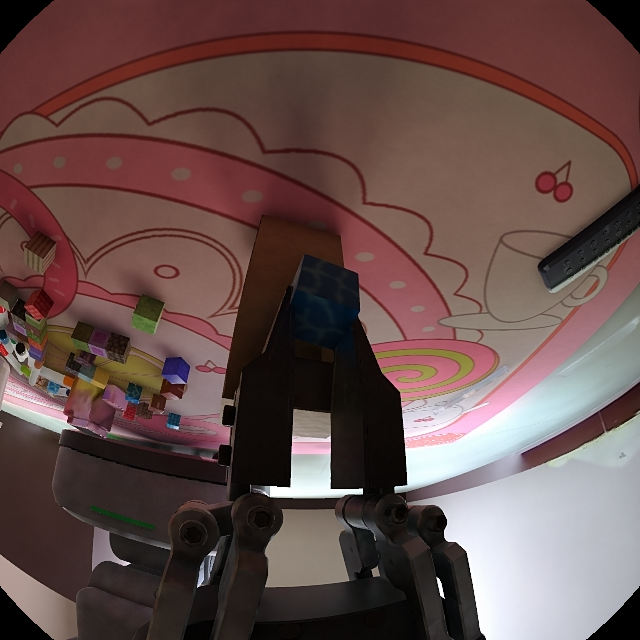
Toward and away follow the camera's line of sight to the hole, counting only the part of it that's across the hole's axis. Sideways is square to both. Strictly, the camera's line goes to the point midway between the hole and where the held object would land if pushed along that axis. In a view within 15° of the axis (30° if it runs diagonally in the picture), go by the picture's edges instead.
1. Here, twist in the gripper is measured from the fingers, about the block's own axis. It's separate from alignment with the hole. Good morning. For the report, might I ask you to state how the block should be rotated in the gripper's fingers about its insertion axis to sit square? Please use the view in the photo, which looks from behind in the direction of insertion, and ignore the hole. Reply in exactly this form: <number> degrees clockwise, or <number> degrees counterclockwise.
8 degrees counterclockwise
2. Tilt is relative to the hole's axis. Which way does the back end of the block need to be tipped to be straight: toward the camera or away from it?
The back end needs to be tipped toward the camera.
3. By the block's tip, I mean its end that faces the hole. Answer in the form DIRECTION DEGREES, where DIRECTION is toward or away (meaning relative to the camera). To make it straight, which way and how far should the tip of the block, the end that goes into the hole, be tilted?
away 5
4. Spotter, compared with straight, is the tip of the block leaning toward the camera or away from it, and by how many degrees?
Toward the camera, 5°
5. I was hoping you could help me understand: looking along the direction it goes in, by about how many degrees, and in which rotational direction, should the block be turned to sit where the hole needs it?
7° counterclockwise
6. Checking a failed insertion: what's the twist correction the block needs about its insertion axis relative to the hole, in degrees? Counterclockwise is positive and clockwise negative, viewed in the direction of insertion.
7°
